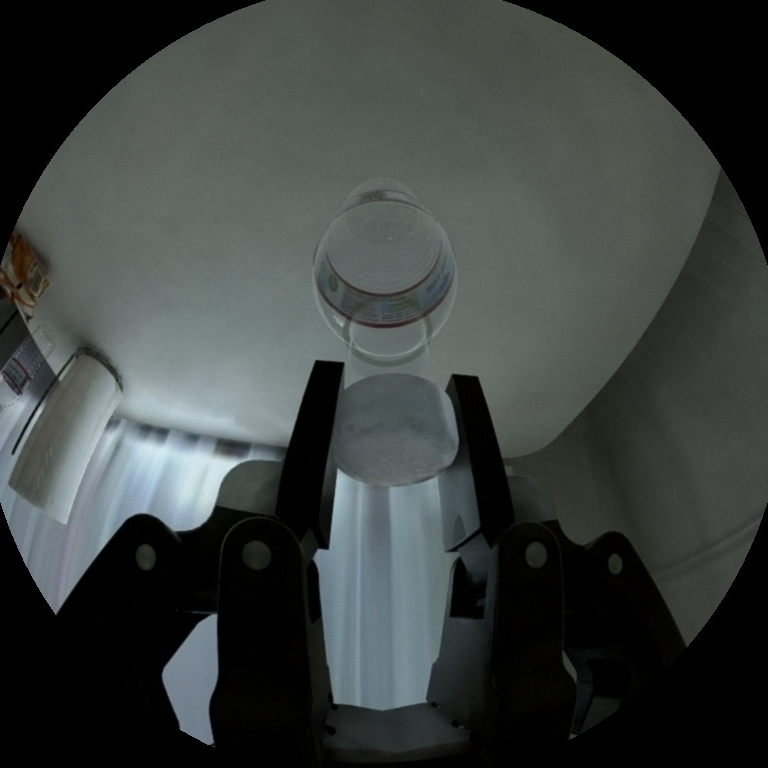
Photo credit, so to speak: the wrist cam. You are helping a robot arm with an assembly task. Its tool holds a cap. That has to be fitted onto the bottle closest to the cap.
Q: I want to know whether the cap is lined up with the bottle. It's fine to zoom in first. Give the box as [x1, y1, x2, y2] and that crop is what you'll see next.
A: [260, 270, 500, 510]
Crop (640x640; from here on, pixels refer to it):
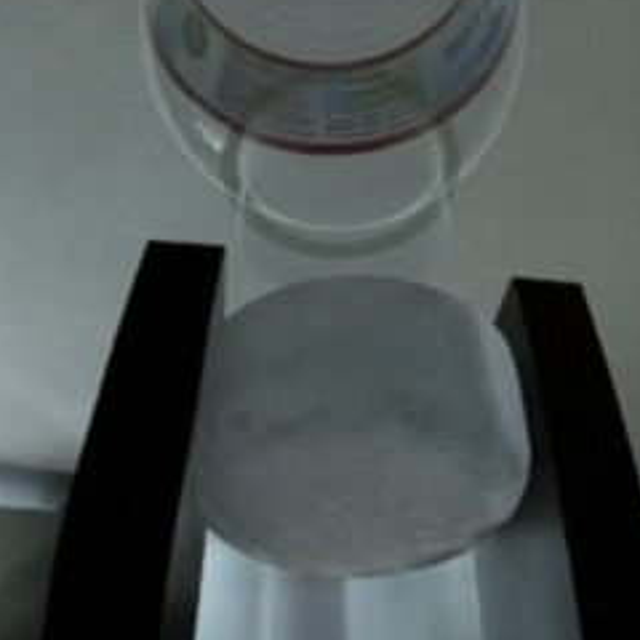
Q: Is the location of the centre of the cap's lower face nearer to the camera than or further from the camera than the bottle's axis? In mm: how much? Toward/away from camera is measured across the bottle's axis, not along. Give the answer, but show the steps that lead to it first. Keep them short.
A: Leading end at (354, 395), bottle at (343, 228)
Gap along the axis ≈ 20.2 mm
Pushed straight on, it lands at (347, 240)
Its miss has a component of 11.4 px further from the camera
Scale that way ≈ 7.05 px/mm
Offset = 11.4 / 7.05 = 1.6 mm
=> Further, 1.6 mm
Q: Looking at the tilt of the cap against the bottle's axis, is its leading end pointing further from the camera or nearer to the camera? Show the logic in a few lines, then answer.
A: Leading end at (354, 395)
10 mm back along its center line: (357, 489)
If it were straight, that would be at (359, 495)
The difference has a component of 5.2 px nearer to the camera
At about 5.87 px/mm, that's 5.2 / 5.87 = 0.9 mm
Its back end leans asin(0.9 / 10) = 5° that way, so its leading end points further from the camera
=> Further
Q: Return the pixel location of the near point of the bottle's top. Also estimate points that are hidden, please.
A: (339, 140)
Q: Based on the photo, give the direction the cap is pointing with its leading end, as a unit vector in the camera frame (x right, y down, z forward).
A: [0.00, -0.67, 0.74]
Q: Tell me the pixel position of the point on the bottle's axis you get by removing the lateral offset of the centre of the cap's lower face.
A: (350, 384)
